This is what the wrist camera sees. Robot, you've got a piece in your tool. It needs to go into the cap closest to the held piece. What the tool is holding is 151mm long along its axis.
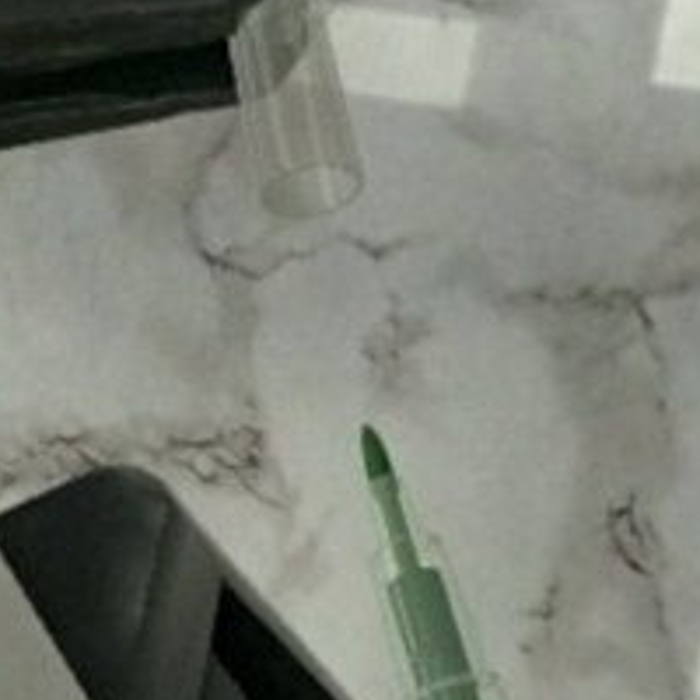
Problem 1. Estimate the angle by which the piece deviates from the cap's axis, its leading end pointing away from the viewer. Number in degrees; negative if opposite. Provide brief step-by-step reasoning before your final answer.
Leading end at (365, 423)
20 mm back along its center line: (425, 619)
If it were straight, that would be at (409, 623)
The difference has a component of 0.0 px toward the viewer
At about 3.15 px/mm, that's 0.0 / 3.15 = 0.0 mm
Its back end leans asin(0.0 / 20) = 0° that way
=> 0

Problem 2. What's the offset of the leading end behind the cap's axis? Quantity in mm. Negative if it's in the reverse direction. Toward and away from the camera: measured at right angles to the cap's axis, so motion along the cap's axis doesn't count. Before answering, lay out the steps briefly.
Leading end at (365, 423), cap at (312, 191)
Gap along the axis ≈ 22.1 mm
Pushed straight in, it lands at (320, 222)
Its miss has a component of 32.5 px away from the viewer
Scale that way ≈ 5.02 px/mm
Offset = 32.5 / 5.02 = 6.5 mm
=> 6.5

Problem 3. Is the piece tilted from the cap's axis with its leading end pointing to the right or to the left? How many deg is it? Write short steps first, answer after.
Leading end at (365, 423)
20 mm back along its center line: (425, 619)
If it were straight, that would be at (409, 623)
The difference has a component of 16.6 px to the right
At about 11.07 px/mm, that's 16.6 / 11.07 = 1.5 mm
Its back end leans asin(1.5 / 20) = 4° that way, so its leading end points to the left
=> 4 deg left

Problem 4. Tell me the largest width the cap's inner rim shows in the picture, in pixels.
88

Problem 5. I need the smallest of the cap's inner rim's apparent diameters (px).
44

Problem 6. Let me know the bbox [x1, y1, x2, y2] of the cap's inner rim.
[268, 167, 355, 214]

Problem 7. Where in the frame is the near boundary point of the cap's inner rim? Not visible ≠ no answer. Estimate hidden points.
(307, 169)
